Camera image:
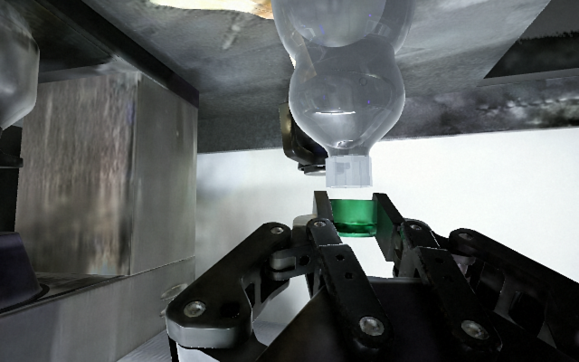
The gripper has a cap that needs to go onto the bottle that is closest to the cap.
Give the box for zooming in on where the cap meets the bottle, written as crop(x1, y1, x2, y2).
crop(300, 150, 400, 250)
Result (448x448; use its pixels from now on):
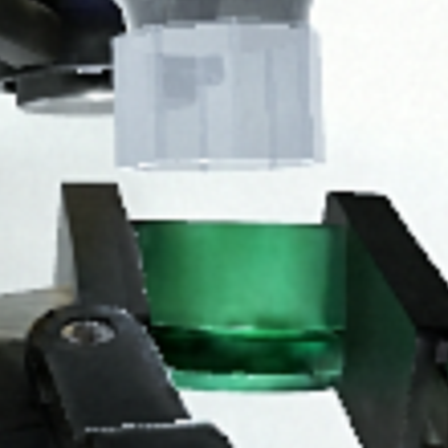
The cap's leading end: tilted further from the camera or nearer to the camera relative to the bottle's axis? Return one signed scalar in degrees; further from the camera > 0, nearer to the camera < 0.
0
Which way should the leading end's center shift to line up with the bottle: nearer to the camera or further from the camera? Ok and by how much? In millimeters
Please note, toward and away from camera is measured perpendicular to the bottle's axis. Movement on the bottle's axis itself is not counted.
Unclear from this view: somewhere between 30 mm nearer and 0 mm. I'd look again from closer, or from another side.
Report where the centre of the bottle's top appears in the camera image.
(220, 167)
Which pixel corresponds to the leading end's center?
(222, 222)
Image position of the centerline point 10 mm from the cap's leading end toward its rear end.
(222, 301)
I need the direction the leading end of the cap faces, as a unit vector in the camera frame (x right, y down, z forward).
[0.02, -1.00, 0.08]
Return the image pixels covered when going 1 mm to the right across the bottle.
8.4
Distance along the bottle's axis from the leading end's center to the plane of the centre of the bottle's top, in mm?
6 mm
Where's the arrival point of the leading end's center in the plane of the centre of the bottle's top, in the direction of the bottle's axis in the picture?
(221, 171)
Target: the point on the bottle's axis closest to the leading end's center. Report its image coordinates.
(221, 220)
